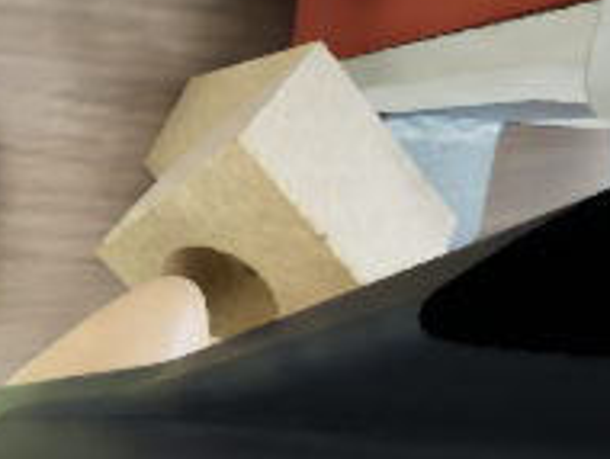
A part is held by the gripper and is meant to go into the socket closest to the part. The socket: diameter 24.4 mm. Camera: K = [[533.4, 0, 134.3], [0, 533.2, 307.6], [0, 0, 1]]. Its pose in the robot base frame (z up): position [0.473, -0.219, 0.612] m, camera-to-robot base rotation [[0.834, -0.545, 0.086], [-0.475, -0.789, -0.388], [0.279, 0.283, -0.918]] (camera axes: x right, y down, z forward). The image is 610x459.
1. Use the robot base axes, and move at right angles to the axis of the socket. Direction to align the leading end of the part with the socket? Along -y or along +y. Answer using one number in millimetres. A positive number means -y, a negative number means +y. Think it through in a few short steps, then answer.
Move right ≈ 5.7 mm, along [0.37, -0.80, 0.47]
Move to the far side ≈ 12.3 mm, along [-0.40, -0.59, -0.70]
y: 5.7 × -0.8 + 12.3 × -0.59 = -11.8 mm
=> 11.8

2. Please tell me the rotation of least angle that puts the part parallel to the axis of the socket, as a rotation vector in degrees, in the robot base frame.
[-5, 5, -7]

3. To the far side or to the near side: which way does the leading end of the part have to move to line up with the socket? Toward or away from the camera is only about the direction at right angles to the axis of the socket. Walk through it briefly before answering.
Leading end at (187, 283), socket at (217, 297)
Gap along the axis ≈ 11.1 mm
Pushed straight in, it lands at (216, 242)
Its miss has a component of 45.2 px to the near side
Scale that way ≈ 3.66 px/mm
Offset = 45.2 / 3.66 = 12.3 mm
=> Far side

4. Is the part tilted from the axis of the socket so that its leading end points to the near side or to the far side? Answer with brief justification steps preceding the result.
Leading end at (187, 283)
10 mm back along its center line: (158, 332)
If it were straight, that would be at (156, 325)
The difference has a component of 5.5 px to the far side
At about 3.54 px/mm, that's 5.5 / 3.54 = 1.6 mm
Its rear end leans asin(1.6 / 10) = 9° that way, so its leading end points to the near side
=> Near side
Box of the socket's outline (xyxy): [161, 245, 279, 342]
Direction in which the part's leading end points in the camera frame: [0.49, -0.77, 0.41]
